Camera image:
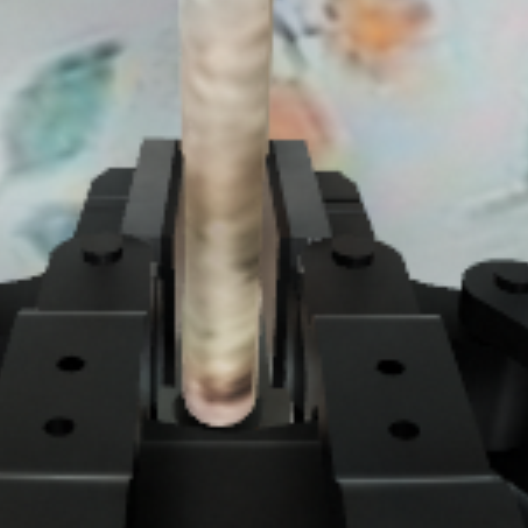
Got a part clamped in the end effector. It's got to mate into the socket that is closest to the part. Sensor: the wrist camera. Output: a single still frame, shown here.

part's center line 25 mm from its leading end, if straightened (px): (220, 290)
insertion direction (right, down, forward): [-0.01, 0.91, 0.42]
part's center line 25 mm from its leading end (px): (221, 304)
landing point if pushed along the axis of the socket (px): (219, 421)
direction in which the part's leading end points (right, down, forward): [-0.02, 0.83, 0.56]

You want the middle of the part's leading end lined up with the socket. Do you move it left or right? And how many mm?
0.1 mm left
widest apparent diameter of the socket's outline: 94 px
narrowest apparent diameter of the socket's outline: 55 px
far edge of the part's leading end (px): (219, 390)
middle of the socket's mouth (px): (218, 408)

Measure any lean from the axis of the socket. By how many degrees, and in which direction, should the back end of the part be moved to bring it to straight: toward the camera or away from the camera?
9°, away from the camera
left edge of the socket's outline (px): (171, 408)
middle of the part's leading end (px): (219, 410)
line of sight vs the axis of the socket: 54 deg

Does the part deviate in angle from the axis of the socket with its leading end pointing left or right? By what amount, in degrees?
0 deg

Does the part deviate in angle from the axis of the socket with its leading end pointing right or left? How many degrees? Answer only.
0 deg

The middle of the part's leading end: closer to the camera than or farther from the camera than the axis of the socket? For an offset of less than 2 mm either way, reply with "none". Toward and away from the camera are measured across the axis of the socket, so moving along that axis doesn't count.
closer

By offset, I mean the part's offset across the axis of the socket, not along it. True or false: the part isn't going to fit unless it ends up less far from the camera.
False
